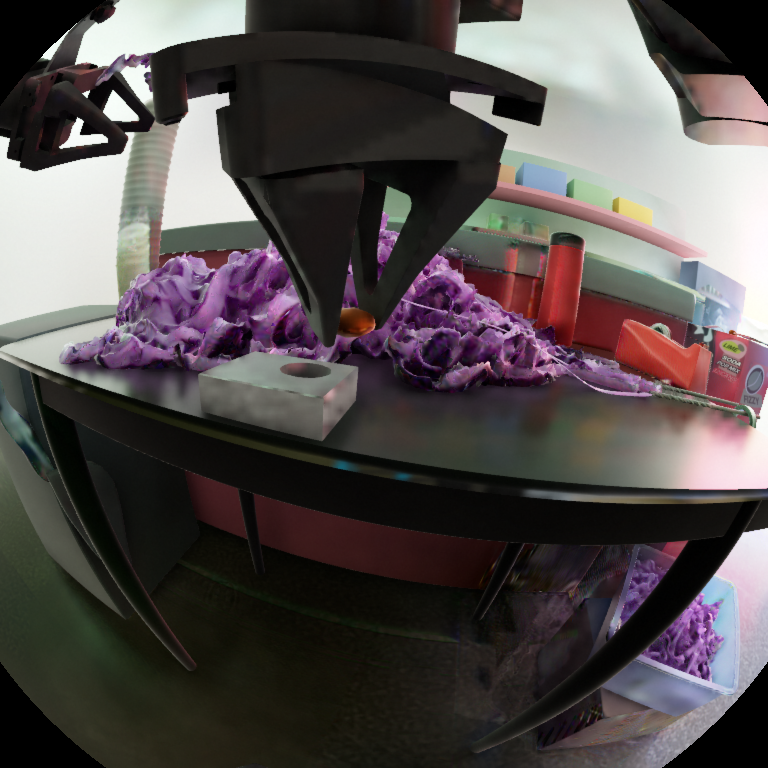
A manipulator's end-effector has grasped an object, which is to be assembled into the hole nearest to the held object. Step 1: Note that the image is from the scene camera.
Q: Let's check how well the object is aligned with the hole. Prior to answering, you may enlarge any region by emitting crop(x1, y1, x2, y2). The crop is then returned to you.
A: crop(260, 260, 470, 470)
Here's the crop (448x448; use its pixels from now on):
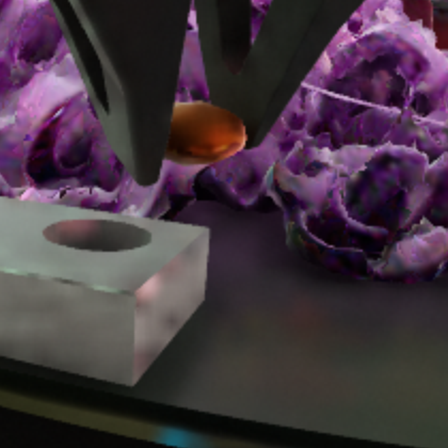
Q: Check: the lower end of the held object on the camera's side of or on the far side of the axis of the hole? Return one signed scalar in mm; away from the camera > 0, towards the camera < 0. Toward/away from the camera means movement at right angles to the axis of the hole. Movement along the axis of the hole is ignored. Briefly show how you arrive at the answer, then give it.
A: Lower end at [186, 165], hole at [96, 233]
Gap along the axis ≈ 16.9 mm
Pushed straight in, it lands at [179, 248]
Its miss has a component of 10.9 px towards the camera
Scale that way ≈ 1.46 px/mm
Offset = 10.9 / 1.46 = 7.5 mm
=> -7.5
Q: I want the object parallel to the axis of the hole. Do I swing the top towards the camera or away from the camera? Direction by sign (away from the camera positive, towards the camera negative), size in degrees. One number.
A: 2
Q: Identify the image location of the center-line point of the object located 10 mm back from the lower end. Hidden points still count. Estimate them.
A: [189, 113]
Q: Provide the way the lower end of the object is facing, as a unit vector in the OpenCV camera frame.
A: [-0.09, 0.93, 0.35]
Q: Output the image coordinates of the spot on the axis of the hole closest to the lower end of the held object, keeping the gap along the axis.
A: [100, 153]
